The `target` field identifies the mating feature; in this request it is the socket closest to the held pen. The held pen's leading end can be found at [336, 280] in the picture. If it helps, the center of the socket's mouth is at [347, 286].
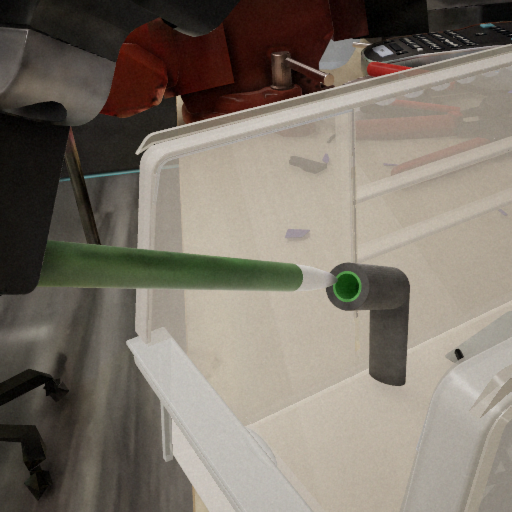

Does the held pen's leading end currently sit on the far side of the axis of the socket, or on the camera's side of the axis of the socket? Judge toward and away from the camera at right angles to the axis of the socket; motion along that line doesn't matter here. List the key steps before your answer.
Leading end at [336, 280], socket at [347, 286]
Gap along the axis ≈ 2.6 mm
Pushed straight in, it lands at [339, 280]
Its miss has a component of 7.6 px away from the camera
Scale that way ≈ 2.64 px/mm
Offset = 7.6 / 2.64 = 2.9 mm
Answer: far side

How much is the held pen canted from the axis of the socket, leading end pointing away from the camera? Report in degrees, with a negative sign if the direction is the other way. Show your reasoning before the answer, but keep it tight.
If it were straight, the held pen would be seen about 26° from end-on
It's seen about 25° from end-on
Its tail end leans 26 - 25 = 1° towards the camera, so its leading end points away from the camera
Answer: 1
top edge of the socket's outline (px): [347, 273]
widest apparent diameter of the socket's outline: 26 px
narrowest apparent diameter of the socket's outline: 24 px
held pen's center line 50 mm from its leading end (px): [258, 275]
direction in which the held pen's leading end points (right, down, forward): [0.54, 0.06, 0.84]
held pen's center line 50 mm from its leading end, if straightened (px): [257, 276]
